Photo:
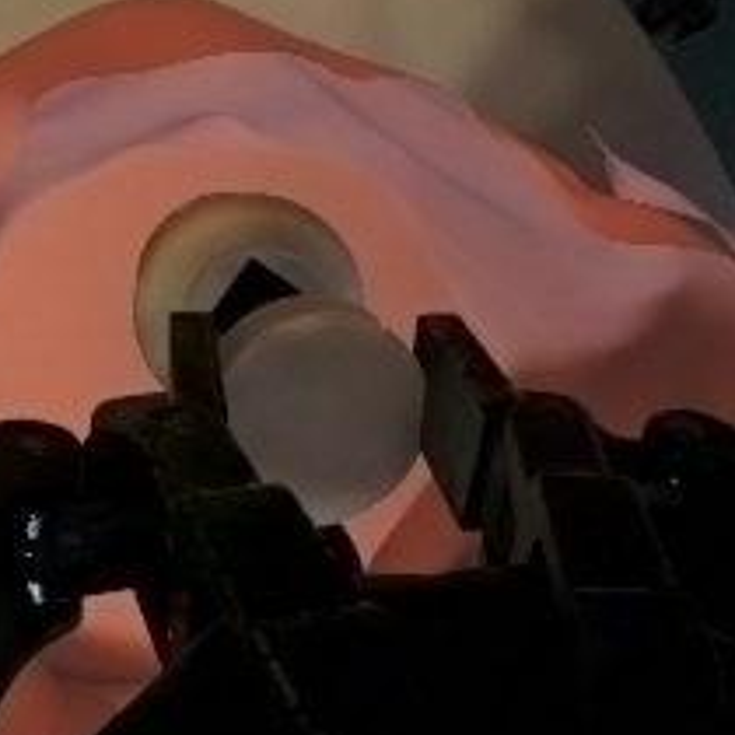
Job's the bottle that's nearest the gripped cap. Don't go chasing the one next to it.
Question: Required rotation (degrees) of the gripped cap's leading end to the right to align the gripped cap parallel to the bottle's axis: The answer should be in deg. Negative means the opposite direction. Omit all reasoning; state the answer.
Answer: 4.8
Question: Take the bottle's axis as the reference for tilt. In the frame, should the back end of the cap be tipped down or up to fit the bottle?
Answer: up
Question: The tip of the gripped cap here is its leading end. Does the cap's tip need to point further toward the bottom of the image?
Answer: Yes
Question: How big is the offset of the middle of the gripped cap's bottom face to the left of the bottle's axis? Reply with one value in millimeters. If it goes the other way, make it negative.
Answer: -3.6
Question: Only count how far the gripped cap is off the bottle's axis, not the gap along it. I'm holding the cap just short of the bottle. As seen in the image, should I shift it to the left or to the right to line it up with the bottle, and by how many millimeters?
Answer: To the left, 3.6 mm
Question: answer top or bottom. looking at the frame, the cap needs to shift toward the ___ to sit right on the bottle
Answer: top
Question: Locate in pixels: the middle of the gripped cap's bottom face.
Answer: [304, 400]
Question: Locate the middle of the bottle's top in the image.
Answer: [262, 325]
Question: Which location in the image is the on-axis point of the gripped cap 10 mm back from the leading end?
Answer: [317, 421]
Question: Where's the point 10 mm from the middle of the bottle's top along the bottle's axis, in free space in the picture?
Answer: [268, 332]
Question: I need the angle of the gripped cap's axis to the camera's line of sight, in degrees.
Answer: 25.7 degrees
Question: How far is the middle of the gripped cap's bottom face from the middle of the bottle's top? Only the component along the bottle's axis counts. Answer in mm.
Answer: Can't tell exactly when looking along the axis: about 16 to 38 mm. A side view would help.
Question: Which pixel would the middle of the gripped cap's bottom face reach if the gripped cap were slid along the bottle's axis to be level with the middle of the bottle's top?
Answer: [278, 365]
